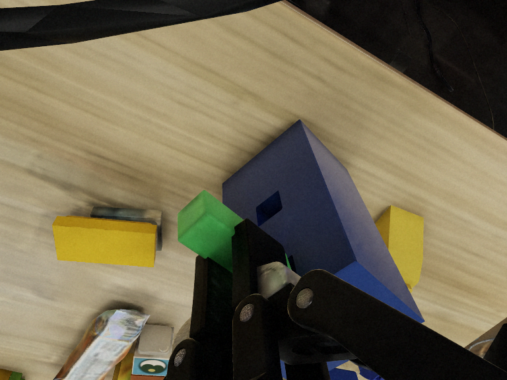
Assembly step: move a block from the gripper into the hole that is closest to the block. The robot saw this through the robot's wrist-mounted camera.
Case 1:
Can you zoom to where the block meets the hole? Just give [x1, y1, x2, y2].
[150, 150, 340, 340]
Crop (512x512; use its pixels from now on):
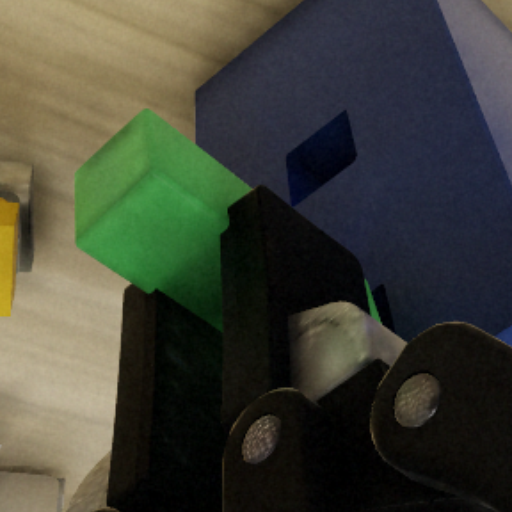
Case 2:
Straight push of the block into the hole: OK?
Not yet. Twist the block 5° clockwise, as seen from its back end. Then slide it straight in.
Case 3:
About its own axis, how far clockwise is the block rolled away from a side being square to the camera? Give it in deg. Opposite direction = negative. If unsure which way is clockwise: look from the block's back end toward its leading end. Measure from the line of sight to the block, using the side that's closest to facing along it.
28
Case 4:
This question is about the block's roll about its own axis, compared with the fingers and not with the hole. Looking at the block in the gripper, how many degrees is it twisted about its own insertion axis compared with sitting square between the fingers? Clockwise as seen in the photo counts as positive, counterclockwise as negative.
-5°
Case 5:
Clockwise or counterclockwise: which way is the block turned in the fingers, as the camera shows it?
counterclockwise
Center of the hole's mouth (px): [351, 347]
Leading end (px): [343, 342]
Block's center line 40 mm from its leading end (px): [157, 209]
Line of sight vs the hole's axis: 51°
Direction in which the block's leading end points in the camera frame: [0.67, 0.57, 0.47]
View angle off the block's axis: 51°
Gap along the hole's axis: 2.2 mm
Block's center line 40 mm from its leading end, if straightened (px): [157, 207]
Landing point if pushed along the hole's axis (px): [352, 349]
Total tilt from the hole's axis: 0°
